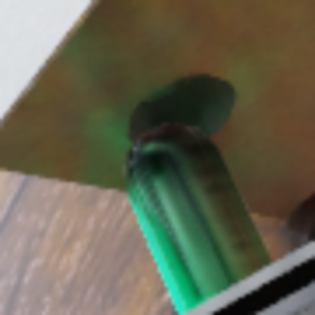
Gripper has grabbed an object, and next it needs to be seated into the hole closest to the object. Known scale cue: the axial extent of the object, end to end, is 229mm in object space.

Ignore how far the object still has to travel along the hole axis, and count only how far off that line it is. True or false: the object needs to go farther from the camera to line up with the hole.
False
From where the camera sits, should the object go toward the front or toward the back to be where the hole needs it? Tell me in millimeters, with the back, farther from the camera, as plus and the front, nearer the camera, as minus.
-2 mm
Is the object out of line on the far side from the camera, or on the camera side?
On the far side from the camera, 2 mm.
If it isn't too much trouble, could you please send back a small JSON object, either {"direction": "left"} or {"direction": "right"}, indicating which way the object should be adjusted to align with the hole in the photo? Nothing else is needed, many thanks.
{"direction": "right"}
